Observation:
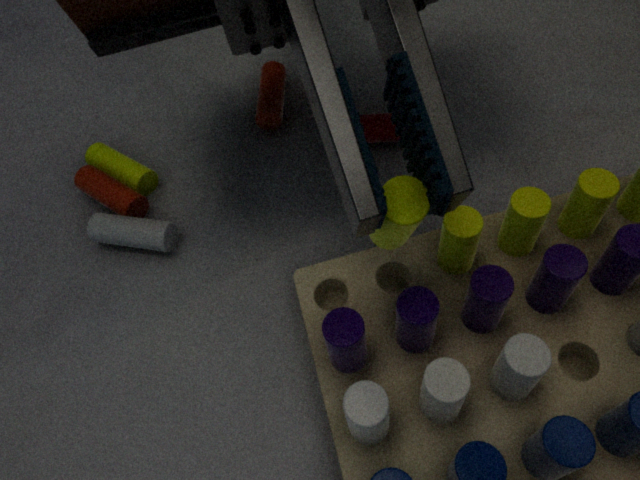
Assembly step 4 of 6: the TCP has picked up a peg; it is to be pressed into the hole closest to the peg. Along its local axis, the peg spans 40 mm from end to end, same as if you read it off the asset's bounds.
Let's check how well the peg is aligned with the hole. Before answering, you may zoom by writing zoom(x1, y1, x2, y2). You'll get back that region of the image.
zoom(260, 30, 560, 330)
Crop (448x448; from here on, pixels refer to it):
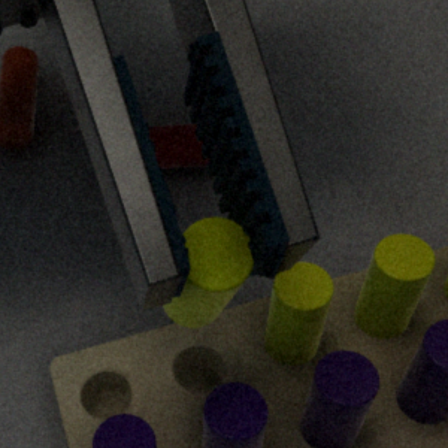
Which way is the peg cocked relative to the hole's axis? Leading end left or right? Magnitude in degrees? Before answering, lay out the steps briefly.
Leading end at [192, 298]
30 mm back along its center line: [209, 267]
If it were straight, that would be at [192, 218]
The difference has a component of 17.0 px right
At about 5.07 px/mm, that's 17.0 / 5.07 = 3.4 mm
Its top leans asin(3.4 / 30) = 7° that way, so its leading end points left
Answer: 7 degrees left
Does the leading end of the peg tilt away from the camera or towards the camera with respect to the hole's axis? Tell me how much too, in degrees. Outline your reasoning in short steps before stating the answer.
Leading end at [192, 298]
30 mm back along its center line: [209, 267]
If it were straight, that would be at [192, 218]
The difference has a component of 42.5 px towards the camera
At about 4.06 px/mm, that's 42.5 / 4.06 = 10.5 mm
Its top leans asin(10.5 / 30) = 20° that way, so its leading end points away from the camera
Answer: 20 degrees away
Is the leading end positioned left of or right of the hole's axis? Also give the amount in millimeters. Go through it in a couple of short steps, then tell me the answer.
Leading end at [192, 298], hole at [198, 368]
Gap along the axis ≈ 36.6 mm
Pushed straight in, it lands at [192, 369]
Its miss has a component of 6.3 px left
Scale that way ≈ 3.68 px/mm
Offset = 6.3 / 3.68 = 1.7 mm
Answer: 1.7 mm left
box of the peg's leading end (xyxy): [161, 268, 223, 328]
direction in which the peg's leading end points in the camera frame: [0.02, 0.18, 0.98]
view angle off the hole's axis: 27 degrees
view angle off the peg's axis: 13 degrees
